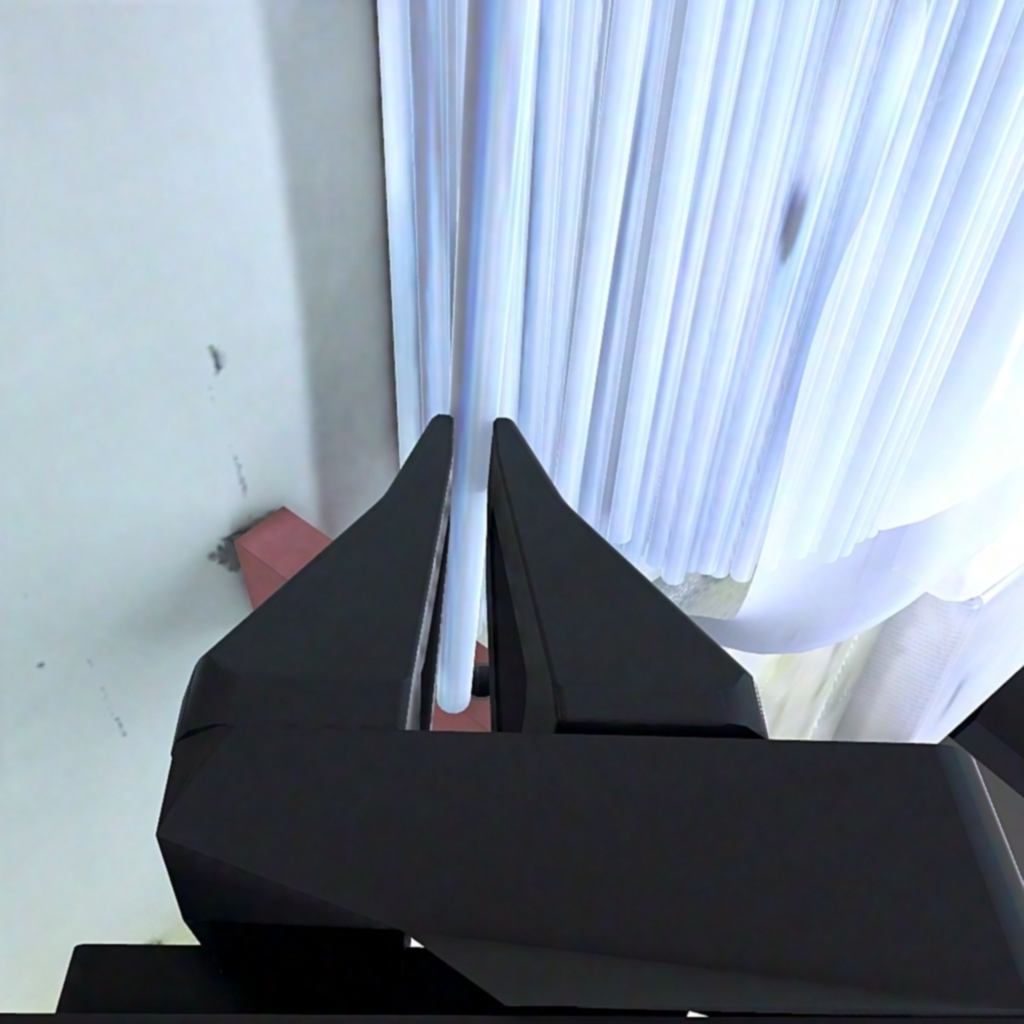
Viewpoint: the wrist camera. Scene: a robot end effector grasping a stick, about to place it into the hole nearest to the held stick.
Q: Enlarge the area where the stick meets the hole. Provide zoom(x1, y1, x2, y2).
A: zoom(390, 630, 540, 780)
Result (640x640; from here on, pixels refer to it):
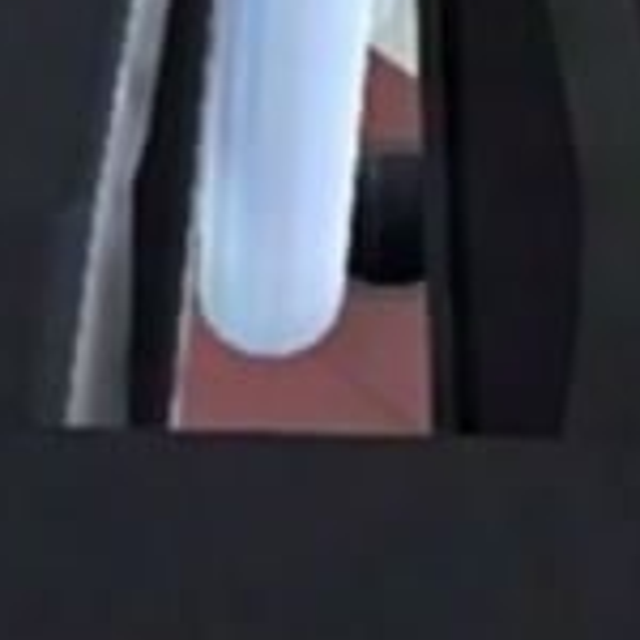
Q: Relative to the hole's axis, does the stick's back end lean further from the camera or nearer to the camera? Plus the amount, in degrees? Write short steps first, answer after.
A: If it were straight, the stick would be seen about 33° from end-on
It's seen about 29° from end-on
Its back end leans 33 - 29 = 4° nearer to the camera, so its leading end points further from the camera
So: Nearer, 4 degrees
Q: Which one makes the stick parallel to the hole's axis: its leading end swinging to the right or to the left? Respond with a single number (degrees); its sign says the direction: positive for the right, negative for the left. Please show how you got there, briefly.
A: Leading end at (270, 295)
20 mm back along its center line: (283, 101)
If it were straight, that would be at (258, 74)
The difference has a component of 25.1 px to the right
At about 19.84 px/mm, that's 25.1 / 19.84 = 1.3 mm
Its back end leans asin(1.3 / 20) = 4° that way, so its leading end points to the left
So: 4
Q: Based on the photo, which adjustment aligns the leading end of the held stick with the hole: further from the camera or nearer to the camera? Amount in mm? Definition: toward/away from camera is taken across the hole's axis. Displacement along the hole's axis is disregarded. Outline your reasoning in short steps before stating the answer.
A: Leading end at (270, 295), hole at (392, 218)
Gap along the axis ≈ 3.4 mm
Pushed straight in, it lands at (272, 329)
Its miss has a component of 105.6 px nearer to the camera
Scale that way ≈ 15.33 px/mm
Offset = 105.6 / 15.33 = 6.9 mm
So: Further, 6.9 mm
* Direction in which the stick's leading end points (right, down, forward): [-0.08, 0.64, 0.77]
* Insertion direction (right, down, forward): [-0.01, 0.70, 0.72]
